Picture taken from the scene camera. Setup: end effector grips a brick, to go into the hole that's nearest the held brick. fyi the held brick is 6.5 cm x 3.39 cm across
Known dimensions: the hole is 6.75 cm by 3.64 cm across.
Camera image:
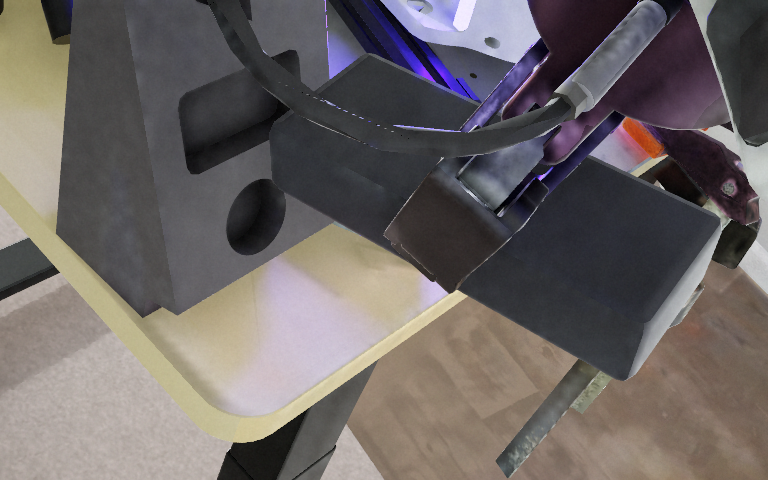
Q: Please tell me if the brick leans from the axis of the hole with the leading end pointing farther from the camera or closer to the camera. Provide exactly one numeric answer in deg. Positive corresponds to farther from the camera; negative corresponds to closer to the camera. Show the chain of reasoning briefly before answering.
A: Leading end at [318, 115]
50 mm back along its center line: [418, 167]
If it were straight, that would be at [413, 149]
The difference has a component of 12.8 px farther from the camera
At about 1.46 px/mm, that's 12.8 / 1.46 = 8.8 mm
Its tail end leans asin(8.8 / 50) = 10° that way, so its leading end points closer to the camera
=> -10
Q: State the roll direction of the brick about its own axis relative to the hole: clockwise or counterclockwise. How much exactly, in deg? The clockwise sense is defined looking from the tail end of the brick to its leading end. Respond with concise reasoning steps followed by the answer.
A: Across its leading end, its midline runs from [267, 155] to [364, 79]
Matched to the hole, that would run from [267, 145] to [363, 89]
So it's rolled about 9° counterclockwise
=> Counterclockwise, 9°
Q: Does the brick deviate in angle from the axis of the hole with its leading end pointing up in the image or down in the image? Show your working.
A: Leading end at [318, 115]
50 mm back along its center line: [418, 167]
If it were straight, that would be at [413, 149]
The difference has a component of 15.3 px down in the image
At about 2.62 px/mm, that's 15.3 / 2.62 = 5.8 mm
Its tail end leans asin(5.8 / 50) = 7° that way, so its leading end points up in the image
=> Up
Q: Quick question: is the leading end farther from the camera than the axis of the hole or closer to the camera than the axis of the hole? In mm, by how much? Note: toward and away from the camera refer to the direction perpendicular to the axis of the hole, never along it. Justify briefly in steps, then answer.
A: Leading end at [318, 115], hole at [244, 110]
Gap along the axis ≈ 32.6 mm
Pushed straight in, it lands at [262, 96]
Its miss has a component of 12.3 px farther from the camera
Scale that way ≈ 1.66 px/mm
Offset = 12.3 / 1.66 = 7.4 mm
=> Farther, 7.4 mm
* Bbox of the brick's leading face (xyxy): [265, 49, 365, 184]
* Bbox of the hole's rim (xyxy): [176, 45, 304, 179]
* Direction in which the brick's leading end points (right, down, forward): [-0.80, -0.45, 0.39]
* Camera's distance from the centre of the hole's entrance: 42.0 cm
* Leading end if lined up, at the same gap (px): [300, 131]
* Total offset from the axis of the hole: 11.1 mm
